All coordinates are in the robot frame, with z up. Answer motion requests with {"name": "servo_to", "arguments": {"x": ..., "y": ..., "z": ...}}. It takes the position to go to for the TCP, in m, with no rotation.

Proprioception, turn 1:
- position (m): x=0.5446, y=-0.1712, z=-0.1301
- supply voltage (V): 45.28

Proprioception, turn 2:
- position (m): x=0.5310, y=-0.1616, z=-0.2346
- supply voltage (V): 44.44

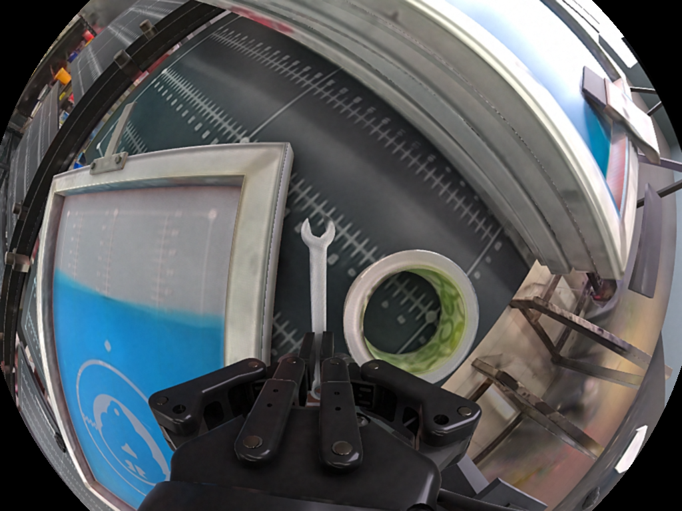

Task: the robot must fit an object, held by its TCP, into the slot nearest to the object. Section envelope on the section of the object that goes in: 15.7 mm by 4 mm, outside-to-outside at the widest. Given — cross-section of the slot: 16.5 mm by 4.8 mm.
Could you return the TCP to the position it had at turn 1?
{"name": "servo_to", "arguments": {"x": 0.5446, "y": -0.1712, "z": -0.1301}}
